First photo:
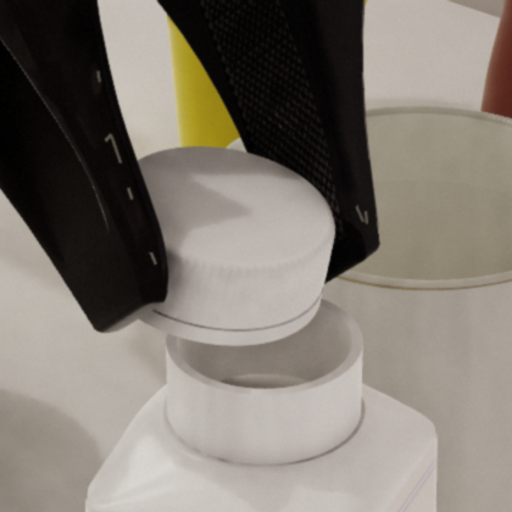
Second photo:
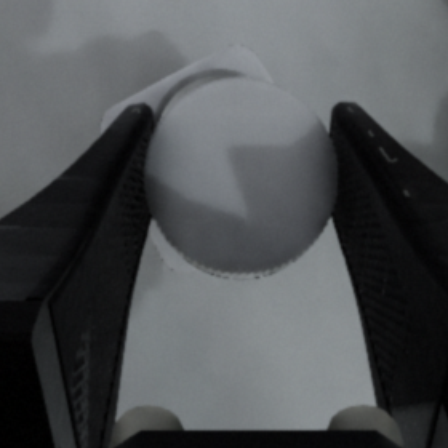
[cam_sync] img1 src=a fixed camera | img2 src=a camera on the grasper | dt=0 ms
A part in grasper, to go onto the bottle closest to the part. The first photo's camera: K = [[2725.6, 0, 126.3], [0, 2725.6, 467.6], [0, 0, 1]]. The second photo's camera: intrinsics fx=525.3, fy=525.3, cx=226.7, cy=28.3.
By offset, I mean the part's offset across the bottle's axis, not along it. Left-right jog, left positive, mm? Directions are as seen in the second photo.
4 mm
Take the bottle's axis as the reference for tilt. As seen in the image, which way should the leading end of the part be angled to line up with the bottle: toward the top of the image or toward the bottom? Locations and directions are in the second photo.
top
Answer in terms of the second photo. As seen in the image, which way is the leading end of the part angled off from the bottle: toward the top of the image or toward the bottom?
bottom
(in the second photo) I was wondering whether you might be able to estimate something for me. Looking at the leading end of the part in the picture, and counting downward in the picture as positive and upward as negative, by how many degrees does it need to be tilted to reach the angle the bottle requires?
-8°
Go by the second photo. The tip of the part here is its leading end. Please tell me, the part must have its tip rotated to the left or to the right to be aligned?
To the left.
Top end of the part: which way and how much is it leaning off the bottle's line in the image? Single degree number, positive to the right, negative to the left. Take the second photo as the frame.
-6°
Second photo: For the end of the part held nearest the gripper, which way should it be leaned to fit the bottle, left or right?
right
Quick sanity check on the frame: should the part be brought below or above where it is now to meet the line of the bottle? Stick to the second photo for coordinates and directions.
Above
